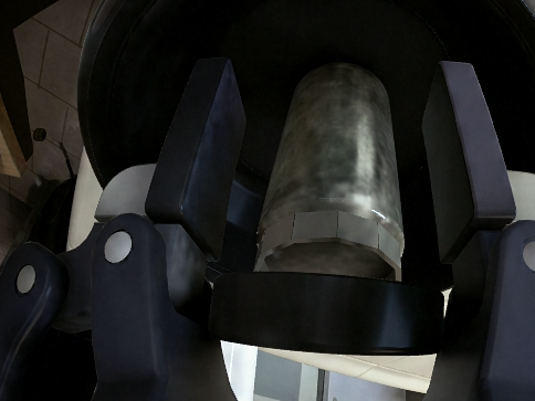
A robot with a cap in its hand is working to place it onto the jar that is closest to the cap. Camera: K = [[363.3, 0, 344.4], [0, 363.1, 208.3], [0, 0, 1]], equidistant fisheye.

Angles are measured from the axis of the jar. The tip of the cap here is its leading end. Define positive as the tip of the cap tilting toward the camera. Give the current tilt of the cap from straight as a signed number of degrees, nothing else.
22

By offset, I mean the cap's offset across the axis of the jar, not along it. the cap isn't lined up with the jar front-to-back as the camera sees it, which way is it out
forward, toward the camera
